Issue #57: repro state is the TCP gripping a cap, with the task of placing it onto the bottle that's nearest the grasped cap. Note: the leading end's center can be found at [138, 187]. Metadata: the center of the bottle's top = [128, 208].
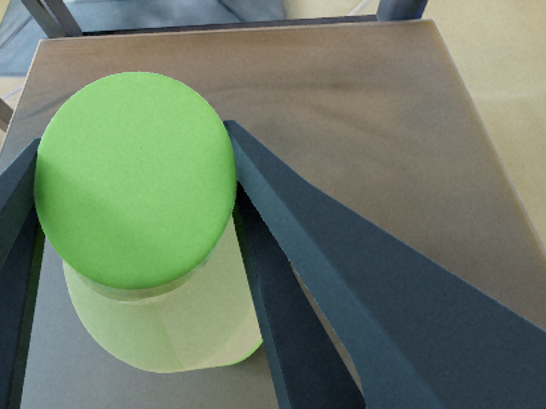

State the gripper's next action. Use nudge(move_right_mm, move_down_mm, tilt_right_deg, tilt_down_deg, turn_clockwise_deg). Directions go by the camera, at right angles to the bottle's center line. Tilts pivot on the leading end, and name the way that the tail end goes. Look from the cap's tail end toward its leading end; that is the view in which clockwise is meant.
nudge(-4.5, 3.5, -12, 0, 0)
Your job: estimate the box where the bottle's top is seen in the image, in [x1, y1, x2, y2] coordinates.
[60, 134, 201, 302]
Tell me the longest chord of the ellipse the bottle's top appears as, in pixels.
168 px
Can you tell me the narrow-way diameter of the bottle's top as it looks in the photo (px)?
139 px
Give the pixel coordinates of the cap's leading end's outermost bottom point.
[138, 298]
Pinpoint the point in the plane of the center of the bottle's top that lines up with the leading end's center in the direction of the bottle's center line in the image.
[144, 193]
